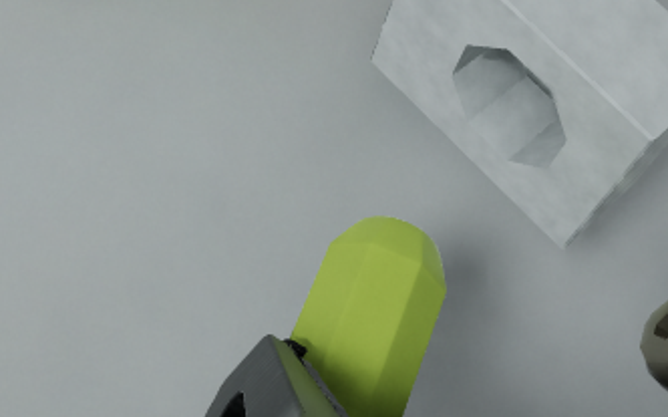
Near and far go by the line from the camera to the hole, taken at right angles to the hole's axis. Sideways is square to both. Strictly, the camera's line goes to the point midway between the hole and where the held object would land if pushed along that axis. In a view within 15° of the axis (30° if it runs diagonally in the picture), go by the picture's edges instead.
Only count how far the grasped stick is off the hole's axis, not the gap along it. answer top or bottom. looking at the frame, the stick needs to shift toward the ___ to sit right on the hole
top
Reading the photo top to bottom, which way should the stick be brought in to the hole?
Toward the top
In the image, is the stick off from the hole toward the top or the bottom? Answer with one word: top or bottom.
bottom
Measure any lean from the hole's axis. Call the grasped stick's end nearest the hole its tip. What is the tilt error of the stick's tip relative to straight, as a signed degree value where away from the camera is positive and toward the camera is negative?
+5°
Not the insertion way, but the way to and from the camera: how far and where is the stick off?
1 mm too close to the camera
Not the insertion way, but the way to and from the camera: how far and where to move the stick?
1 mm farther from the camera
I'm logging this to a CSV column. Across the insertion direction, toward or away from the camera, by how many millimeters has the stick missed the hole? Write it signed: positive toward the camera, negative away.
1
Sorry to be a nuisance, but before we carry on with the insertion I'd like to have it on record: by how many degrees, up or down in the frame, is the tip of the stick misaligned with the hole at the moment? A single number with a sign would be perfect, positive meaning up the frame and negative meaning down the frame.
+25°
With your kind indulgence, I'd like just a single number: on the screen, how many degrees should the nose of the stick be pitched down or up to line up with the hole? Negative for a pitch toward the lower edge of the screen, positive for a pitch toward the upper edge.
-25°
